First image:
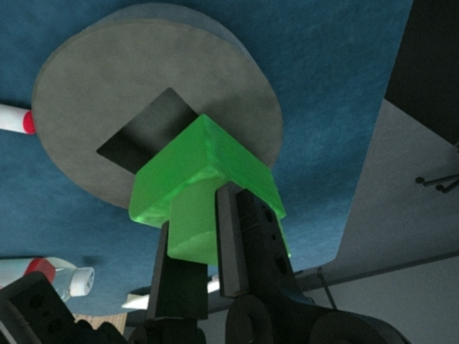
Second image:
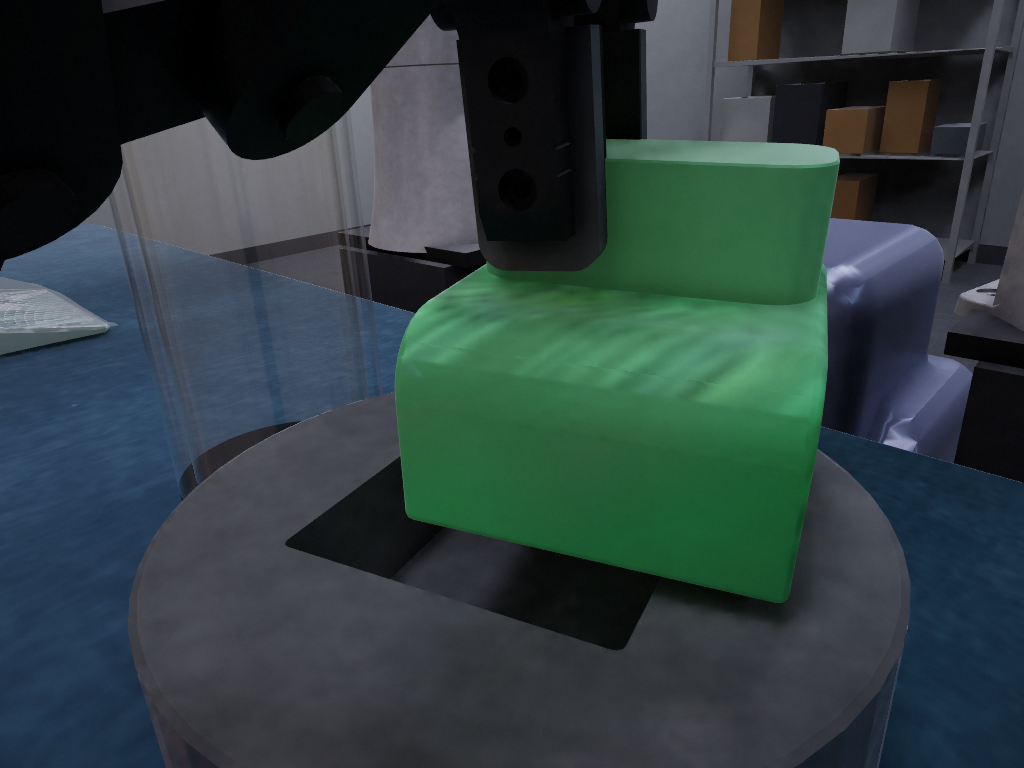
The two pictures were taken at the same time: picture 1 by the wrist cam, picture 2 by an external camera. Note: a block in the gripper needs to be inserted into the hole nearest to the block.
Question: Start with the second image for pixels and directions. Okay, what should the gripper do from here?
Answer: Swing the block's tail end 3° farther from the camera, pivoting on its leading end. Roll it 6° clockwise, as seen from its tail end. Shift the block 21.1 mm left and 2.4 mm closer to the camera. Then push it straight in.
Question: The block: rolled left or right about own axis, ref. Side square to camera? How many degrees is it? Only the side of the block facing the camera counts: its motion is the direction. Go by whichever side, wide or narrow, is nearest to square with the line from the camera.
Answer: 12° left
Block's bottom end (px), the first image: (207, 170)
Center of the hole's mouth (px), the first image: (175, 157)
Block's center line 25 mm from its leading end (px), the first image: (209, 202)
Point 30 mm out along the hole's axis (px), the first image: (172, 194)
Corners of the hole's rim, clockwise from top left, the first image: (94, 151), (169, 85), (242, 161), (178, 199)
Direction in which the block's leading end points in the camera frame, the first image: [-0.14, -0.76, 0.64]
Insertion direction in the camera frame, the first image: [-0.14, -0.72, 0.68]
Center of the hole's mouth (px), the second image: (515, 501)
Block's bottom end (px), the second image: (620, 469)
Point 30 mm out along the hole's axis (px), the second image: (508, 361)
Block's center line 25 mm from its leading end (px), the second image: (627, 353)
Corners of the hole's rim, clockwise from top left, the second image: (280, 545), (454, 415), (717, 464), (622, 653)
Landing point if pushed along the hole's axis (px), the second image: (620, 495)
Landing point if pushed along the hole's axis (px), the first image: (206, 164)
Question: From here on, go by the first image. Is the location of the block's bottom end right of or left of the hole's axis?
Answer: Right
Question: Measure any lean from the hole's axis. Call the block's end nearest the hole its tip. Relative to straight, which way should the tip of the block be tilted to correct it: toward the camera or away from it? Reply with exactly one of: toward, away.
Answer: away
